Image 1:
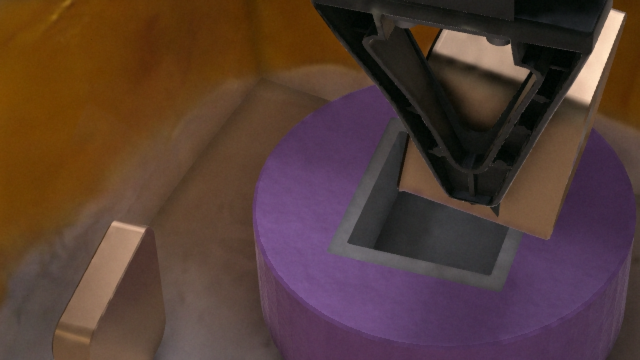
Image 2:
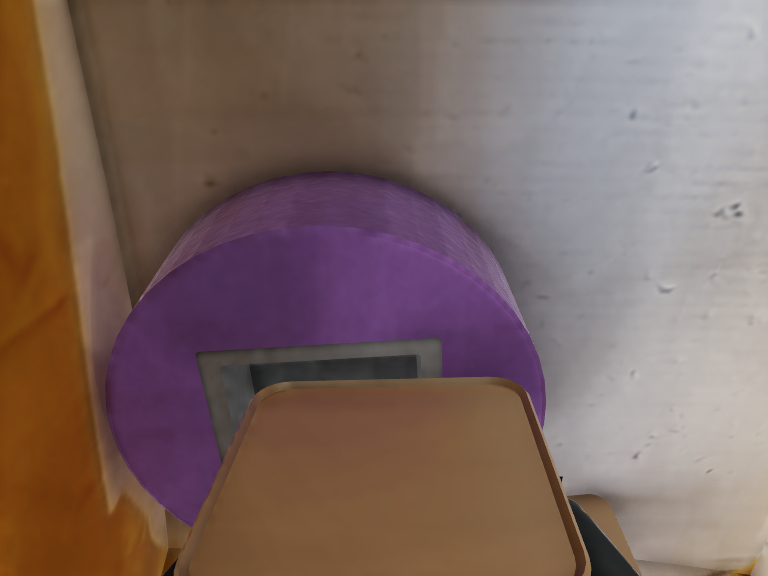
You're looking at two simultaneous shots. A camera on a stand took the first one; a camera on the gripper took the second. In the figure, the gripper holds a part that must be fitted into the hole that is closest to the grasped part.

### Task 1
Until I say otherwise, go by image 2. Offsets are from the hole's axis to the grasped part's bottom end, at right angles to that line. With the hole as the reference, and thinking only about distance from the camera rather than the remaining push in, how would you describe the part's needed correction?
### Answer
Further from the camera
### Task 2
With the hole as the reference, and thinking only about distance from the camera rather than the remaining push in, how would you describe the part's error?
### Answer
Closer to the camera than the target
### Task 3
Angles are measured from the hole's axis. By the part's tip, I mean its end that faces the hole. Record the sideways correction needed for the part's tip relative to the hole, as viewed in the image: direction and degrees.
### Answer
Left, 4°
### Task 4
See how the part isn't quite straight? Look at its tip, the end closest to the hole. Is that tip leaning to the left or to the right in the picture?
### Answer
Right
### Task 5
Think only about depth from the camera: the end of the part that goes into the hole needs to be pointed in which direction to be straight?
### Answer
Toward the camera
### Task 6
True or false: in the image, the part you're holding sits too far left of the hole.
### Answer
False
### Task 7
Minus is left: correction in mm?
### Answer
-14.0 mm
